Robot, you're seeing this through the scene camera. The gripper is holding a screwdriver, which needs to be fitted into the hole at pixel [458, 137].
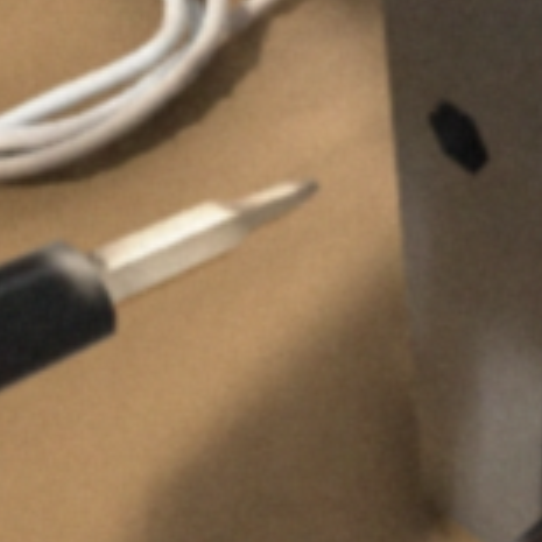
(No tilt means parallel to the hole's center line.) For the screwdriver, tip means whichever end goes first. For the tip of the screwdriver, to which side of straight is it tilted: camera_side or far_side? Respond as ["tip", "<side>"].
["tip", "far_side"]
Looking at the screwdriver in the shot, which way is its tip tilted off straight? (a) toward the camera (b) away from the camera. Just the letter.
b
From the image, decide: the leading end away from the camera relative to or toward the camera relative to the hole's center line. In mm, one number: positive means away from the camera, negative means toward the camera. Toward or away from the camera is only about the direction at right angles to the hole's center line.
7
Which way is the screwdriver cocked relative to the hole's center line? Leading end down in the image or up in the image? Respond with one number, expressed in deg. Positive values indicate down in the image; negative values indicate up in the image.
7
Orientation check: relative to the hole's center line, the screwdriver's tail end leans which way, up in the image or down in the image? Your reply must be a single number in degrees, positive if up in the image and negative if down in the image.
7
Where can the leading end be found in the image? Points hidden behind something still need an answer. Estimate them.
(315, 185)
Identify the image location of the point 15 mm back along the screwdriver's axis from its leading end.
(131, 267)
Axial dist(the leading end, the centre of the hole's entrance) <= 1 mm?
no
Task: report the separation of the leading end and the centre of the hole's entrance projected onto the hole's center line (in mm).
9 mm
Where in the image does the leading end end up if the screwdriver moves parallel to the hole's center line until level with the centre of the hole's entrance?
(401, 130)
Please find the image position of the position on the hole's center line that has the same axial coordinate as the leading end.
(370, 195)
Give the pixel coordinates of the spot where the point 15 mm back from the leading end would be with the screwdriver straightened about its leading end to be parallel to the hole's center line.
(138, 297)
